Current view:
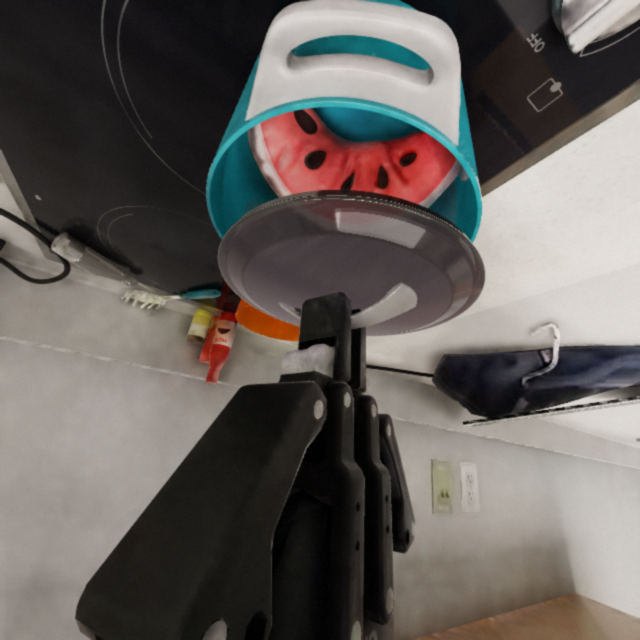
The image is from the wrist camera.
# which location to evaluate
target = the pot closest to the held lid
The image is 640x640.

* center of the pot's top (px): [334, 227]
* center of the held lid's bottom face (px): [345, 284]
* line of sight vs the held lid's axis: 60 degrees
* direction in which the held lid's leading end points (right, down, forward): [0.13, -0.92, 0.38]
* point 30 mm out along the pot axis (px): [326, 289]
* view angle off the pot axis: 49 degrees

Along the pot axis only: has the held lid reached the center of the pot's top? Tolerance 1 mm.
no
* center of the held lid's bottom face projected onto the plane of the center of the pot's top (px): [347, 257]

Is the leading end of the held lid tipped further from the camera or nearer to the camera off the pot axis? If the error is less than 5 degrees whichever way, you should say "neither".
neither

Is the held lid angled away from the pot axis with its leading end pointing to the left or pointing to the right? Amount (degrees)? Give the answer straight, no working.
1 degree right

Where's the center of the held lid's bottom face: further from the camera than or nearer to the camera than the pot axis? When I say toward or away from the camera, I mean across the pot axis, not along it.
further

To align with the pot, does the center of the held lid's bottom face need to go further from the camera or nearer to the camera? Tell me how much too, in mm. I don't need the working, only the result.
20.2 mm nearer

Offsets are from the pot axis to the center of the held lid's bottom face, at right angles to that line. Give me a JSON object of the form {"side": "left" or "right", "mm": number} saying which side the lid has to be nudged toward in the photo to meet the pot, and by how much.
{"side": "left", "mm": 7.3}

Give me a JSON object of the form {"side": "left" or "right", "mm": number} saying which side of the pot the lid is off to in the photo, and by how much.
{"side": "right", "mm": 7.3}
